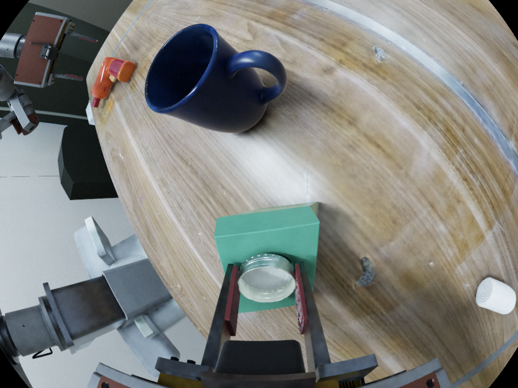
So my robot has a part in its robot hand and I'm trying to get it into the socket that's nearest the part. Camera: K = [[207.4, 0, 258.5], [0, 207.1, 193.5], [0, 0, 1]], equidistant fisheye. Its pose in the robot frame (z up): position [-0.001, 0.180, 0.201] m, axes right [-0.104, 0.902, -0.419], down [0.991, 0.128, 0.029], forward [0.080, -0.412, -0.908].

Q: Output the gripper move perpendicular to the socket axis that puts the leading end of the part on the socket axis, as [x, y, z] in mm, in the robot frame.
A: [3.6, 0.1, -1.6]
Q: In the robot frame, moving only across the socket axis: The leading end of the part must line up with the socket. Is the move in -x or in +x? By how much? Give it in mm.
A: 3.6 mm +x
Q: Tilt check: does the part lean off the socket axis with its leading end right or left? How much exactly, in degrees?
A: 7° right
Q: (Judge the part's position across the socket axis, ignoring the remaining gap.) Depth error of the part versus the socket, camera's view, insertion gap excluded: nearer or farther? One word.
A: nearer
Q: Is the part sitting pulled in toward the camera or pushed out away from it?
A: Pulled in toward the camera, 4.0 mm.
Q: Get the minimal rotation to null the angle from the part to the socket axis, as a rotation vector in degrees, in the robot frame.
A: [-6, 0, 3]
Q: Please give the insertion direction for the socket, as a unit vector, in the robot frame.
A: [-0.33, -0.51, -0.79]
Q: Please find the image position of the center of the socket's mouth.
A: (266, 273)
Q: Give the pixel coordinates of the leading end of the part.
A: (266, 272)
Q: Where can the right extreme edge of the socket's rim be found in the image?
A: (293, 268)
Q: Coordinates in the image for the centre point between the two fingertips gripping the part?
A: (266, 275)
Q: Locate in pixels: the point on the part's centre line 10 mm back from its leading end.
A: (266, 282)
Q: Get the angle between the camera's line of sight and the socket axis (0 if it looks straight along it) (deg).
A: 47
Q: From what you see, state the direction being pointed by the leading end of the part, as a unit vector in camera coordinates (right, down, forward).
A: [0.02, -0.43, 0.90]
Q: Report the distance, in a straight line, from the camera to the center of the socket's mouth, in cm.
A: 15.5 cm
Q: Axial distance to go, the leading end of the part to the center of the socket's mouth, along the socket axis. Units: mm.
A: 2.4 mm
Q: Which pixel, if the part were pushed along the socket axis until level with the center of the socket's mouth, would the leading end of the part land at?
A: (266, 269)
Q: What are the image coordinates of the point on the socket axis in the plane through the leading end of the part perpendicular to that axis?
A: (266, 275)
